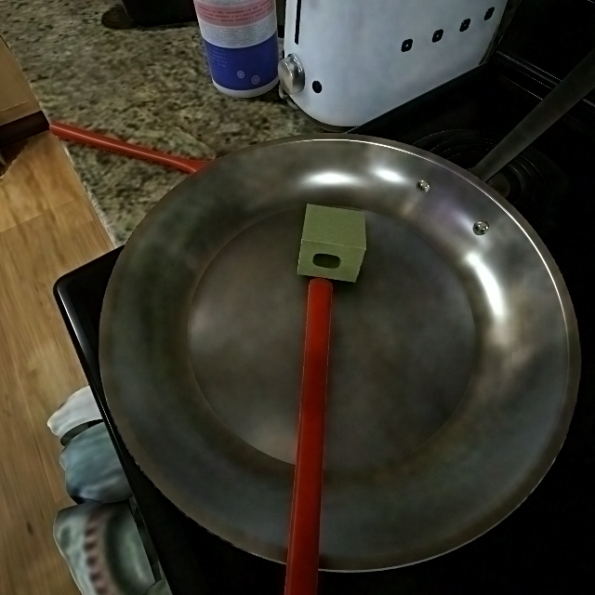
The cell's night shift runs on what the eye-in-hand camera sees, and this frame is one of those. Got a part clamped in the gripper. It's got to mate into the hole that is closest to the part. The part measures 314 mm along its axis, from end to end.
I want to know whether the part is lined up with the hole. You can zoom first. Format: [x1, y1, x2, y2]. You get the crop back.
[250, 240, 370, 360]
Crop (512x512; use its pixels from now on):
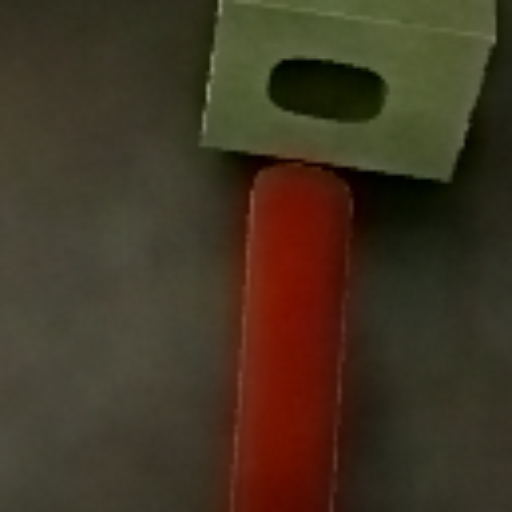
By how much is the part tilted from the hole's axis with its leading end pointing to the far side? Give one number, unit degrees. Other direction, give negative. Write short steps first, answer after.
If it were straight, the part would be seen about 44° from end-on
It's seen about 48° from end-on
Its tail end leans 48 - 44 = 4° to the far side, so its leading end points to the near side
Answer: -4
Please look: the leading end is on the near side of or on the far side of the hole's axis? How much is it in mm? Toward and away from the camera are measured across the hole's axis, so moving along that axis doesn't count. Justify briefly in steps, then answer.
Leading end at (302, 172), hole at (327, 90)
Gap along the axis ≈ 20.6 mm
Pushed straight in, it lands at (309, 91)
Its miss has a component of 2.0 px to the far side
Scale that way ≈ 4.36 px/mm
Offset = 2.0 / 4.36 = 0.5 mm
Answer: Far side, 0.5 mm
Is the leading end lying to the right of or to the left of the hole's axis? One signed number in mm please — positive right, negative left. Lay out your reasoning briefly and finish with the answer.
Leading end at (302, 172), hole at (327, 90)
Gap along the axis ≈ 20.6 mm
Pushed straight in, it lands at (309, 91)
Its miss has a component of 17.6 px left
Scale that way ≈ 5.74 px/mm
Offset = 17.6 / 5.74 = 3.1 mm
Answer: -3.1
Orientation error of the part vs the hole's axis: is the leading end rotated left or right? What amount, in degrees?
Left, 1°
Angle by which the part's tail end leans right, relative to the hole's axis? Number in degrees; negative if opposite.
+1
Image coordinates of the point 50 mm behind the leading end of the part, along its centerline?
(285, 431)
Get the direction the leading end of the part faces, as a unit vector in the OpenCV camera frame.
[0.09, -0.78, 0.62]
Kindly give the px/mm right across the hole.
5.8
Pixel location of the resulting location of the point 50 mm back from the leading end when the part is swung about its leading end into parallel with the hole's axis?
(283, 415)
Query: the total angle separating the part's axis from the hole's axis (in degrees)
4°
